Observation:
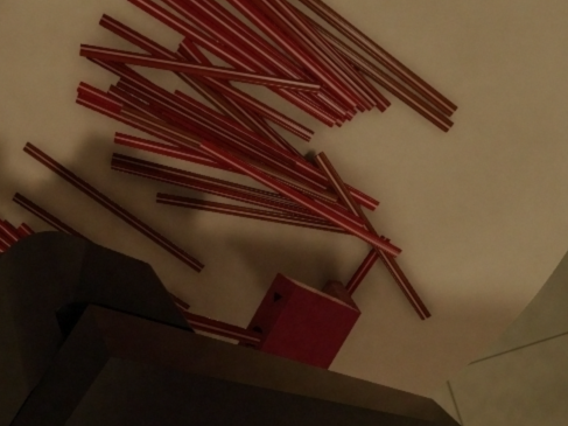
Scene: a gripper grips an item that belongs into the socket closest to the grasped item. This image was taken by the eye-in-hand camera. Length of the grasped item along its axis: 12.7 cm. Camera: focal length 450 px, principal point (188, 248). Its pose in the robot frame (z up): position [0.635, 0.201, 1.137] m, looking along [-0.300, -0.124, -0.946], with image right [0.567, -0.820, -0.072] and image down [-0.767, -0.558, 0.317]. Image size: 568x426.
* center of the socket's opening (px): (254, 337)
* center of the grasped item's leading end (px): (259, 339)
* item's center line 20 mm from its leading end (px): (229, 331)
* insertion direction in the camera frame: [0.74, 0.31, 0.60]
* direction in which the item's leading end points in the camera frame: [0.74, 0.30, 0.61]
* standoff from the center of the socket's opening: 0.19 cm
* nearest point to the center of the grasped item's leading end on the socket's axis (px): (251, 336)
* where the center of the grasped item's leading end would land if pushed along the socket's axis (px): (262, 340)
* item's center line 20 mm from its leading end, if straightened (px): (229, 330)

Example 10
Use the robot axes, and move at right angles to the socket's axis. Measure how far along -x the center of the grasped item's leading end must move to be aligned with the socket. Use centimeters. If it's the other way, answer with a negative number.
0.26

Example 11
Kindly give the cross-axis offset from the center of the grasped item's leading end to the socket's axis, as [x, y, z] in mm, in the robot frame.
[-2.6, 2.4, -3.8]

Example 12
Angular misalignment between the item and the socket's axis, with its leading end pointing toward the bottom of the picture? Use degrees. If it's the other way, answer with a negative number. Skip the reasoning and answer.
0

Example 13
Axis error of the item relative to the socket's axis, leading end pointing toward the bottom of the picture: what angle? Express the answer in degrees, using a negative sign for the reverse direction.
0

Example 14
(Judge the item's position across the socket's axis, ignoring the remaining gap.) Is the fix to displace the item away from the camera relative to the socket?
Yes

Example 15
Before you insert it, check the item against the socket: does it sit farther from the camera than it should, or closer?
Closer

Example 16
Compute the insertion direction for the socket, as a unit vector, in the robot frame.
[0.00, -0.85, -0.53]
